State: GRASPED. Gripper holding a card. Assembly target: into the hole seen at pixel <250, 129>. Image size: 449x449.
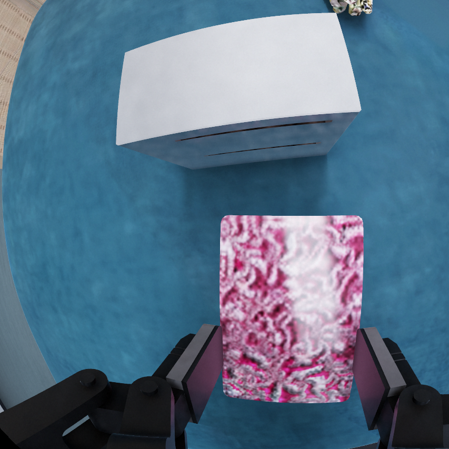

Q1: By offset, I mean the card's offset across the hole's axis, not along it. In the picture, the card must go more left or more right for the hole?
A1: More left
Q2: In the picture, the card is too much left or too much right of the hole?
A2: Too much right
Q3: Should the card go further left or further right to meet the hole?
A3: left
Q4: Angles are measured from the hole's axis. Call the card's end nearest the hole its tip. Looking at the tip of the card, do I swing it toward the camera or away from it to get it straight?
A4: Toward
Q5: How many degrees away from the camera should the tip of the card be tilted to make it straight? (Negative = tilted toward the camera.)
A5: -7°
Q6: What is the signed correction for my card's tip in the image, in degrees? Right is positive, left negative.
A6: -6°
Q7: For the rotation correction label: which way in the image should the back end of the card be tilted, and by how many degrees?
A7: Right, 6°
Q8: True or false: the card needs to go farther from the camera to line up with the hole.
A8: False
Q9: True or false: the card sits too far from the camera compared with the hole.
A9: True
